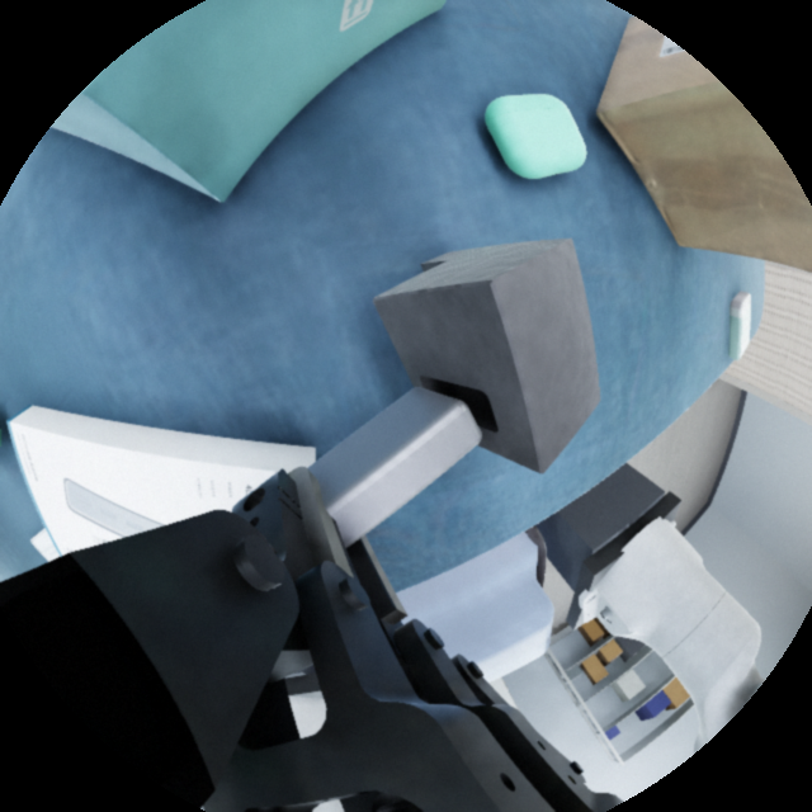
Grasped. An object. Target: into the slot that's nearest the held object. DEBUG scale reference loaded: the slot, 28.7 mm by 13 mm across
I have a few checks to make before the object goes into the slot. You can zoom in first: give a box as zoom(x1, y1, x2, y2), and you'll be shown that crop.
zoom(310, 260, 620, 570)
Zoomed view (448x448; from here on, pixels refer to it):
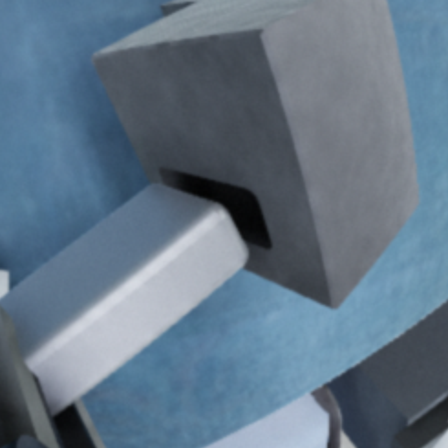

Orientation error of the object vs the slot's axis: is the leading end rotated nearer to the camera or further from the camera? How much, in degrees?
8° nearer

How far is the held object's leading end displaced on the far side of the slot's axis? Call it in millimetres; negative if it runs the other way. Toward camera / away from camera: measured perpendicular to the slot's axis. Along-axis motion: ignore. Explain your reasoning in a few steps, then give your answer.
Leading end at x=200, y=214, slot at x=210, y=205
Gap along the axis ≈ 2.9 mm
Pushed straight in, it lands at x=211, y=205
Its miss has a component of 0.3 px nearer to the camera
Scale that way ≈ 2.36 px/mm
Offset = 0.3 / 2.36 = 0.1 mm
Final answer: -0.1

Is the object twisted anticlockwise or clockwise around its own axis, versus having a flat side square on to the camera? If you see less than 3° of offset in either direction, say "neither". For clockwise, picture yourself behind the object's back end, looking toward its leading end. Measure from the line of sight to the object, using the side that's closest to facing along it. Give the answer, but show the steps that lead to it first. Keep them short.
Across its leading end, its midline runs from x=185, y=188 to x=214, y=238
Square to the camera, that would run from x=180, y=188 to x=220, y=239
So it's rolled about 27° clockwise
Final answer: clockwise

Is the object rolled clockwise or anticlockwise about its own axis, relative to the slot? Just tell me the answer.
anticlockwise

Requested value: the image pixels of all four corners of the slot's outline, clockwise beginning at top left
x=156, y=165, x=255, y=190, x=274, y=252, x=178, y=215

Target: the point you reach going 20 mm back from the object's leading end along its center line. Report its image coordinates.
x=115, y=281

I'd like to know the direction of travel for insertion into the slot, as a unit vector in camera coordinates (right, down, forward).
[0.76, -0.57, 0.32]

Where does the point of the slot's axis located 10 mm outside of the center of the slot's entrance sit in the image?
x=172, y=236

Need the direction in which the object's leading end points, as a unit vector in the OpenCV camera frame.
[0.78, -0.59, 0.20]

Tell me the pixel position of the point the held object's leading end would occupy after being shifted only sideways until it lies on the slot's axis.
x=199, y=213
